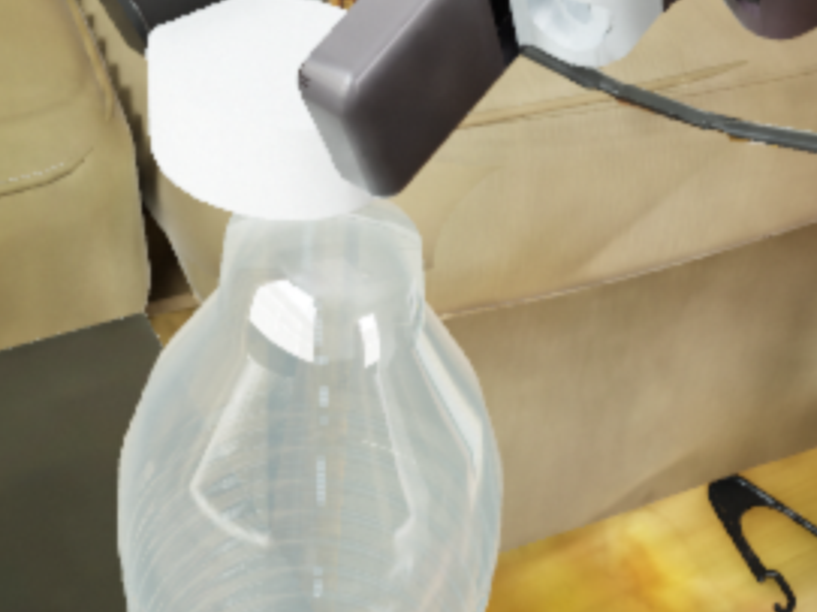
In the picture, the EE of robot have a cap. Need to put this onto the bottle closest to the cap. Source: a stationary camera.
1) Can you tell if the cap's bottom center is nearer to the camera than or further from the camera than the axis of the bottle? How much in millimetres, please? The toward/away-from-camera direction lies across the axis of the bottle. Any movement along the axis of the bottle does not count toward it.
Further, 1.6 mm

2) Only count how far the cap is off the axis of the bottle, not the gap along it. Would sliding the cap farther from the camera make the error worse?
Yes

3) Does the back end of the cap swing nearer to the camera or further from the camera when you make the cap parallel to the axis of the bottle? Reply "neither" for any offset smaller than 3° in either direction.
neither

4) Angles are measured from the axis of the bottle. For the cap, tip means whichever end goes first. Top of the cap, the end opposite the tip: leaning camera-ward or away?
Away

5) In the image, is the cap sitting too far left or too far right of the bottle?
Left

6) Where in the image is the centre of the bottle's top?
(325, 240)

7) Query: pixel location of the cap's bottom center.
(278, 146)

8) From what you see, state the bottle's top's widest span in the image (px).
199 px

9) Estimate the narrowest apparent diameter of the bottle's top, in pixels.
126 px

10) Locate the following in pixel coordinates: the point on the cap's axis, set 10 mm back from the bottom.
(281, 72)

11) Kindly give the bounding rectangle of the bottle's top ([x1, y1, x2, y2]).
[224, 180, 422, 306]

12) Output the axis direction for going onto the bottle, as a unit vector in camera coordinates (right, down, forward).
[-0.17, 0.66, 0.73]

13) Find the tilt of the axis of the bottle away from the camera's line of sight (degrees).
50.3°

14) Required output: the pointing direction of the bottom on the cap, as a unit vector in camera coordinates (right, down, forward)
[-0.20, 0.69, 0.69]

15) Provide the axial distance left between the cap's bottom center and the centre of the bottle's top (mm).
13.0 mm

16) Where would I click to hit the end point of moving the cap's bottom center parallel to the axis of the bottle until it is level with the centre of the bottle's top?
(277, 229)
